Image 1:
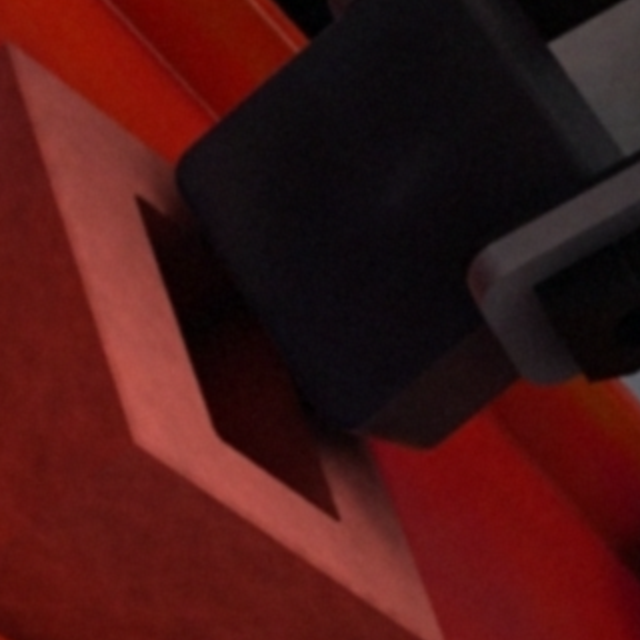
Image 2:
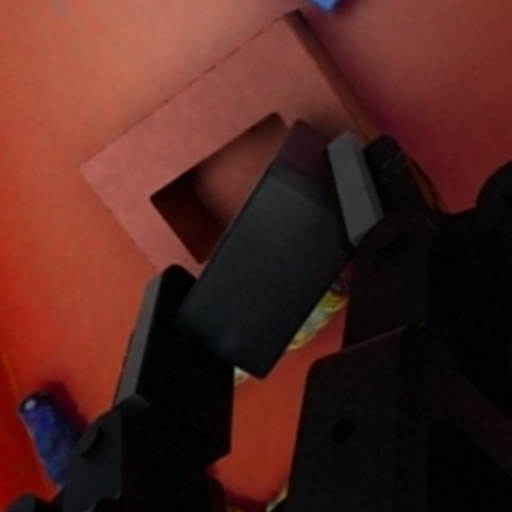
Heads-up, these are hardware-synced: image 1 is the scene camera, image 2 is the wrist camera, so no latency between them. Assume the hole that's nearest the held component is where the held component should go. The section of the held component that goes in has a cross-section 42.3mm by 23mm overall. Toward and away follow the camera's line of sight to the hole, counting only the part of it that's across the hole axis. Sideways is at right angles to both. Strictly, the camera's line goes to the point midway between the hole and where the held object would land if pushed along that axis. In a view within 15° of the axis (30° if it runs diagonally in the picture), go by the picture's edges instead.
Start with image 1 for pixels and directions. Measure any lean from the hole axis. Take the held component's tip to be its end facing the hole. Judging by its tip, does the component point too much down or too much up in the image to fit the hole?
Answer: down
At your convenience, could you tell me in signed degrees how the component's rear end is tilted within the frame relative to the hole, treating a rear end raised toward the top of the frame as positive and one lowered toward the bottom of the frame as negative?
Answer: +2°
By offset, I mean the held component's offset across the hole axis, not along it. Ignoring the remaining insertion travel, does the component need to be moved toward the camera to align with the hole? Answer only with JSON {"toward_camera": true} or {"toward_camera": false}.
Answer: {"toward_camera": true}
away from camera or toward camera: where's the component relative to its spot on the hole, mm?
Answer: away from camera, 15.8 mm
